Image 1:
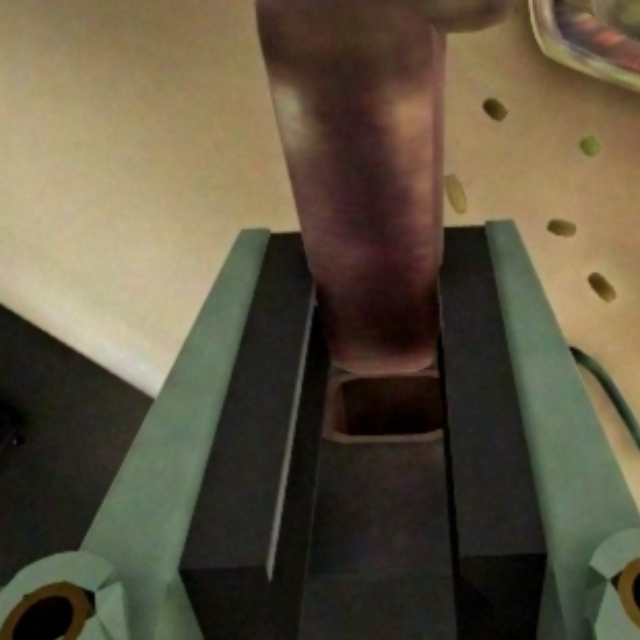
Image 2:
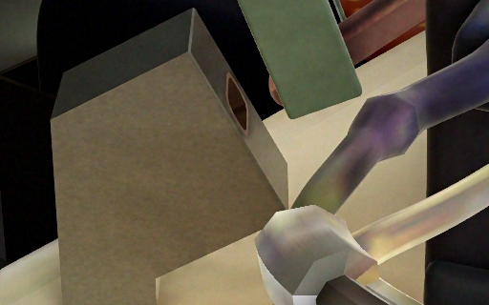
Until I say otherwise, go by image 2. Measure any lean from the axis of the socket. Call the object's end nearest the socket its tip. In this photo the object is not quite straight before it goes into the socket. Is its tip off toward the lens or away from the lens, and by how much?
Away from the lens, 1.6°
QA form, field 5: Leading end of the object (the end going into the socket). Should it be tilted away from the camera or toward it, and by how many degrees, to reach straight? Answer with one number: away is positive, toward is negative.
-1.6°
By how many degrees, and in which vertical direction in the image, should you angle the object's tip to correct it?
7.9° up
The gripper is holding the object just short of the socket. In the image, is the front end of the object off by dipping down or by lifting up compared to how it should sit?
down
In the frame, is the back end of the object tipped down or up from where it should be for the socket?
up
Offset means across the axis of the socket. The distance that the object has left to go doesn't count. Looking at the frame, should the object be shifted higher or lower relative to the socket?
Higher
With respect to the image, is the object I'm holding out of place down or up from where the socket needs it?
down
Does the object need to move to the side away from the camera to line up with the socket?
No
